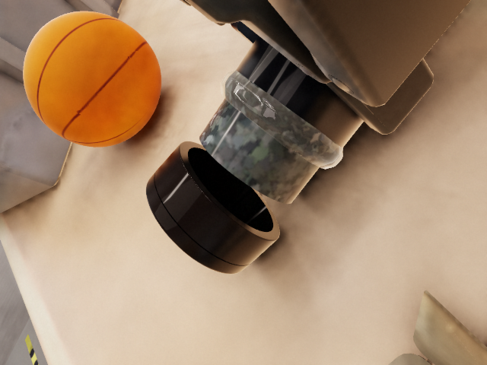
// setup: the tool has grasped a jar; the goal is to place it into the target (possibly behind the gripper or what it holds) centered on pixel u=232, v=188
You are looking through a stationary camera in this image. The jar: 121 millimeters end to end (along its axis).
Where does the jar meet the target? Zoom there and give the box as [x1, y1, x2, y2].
[120, 85, 400, 365]
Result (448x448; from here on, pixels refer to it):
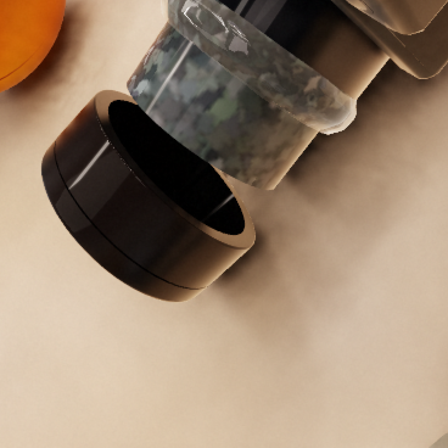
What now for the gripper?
Swing the jar's tail end 9° right, pivoting on its leading end. Shift the jar 1 mm right and 1 mm to the near side. Then slide it straight in.
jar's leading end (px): (202, 132)
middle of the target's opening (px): (179, 164)
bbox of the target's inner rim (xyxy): [107, 100, 245, 234]
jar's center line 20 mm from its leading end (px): (254, 60)
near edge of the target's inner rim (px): (157, 187)
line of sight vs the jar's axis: 78°
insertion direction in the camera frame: [-0.68, 0.69, 0.26]
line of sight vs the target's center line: 73°
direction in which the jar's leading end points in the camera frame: [-0.57, 0.78, 0.25]
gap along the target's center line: 9 mm
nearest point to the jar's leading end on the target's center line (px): (206, 137)
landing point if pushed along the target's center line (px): (176, 159)
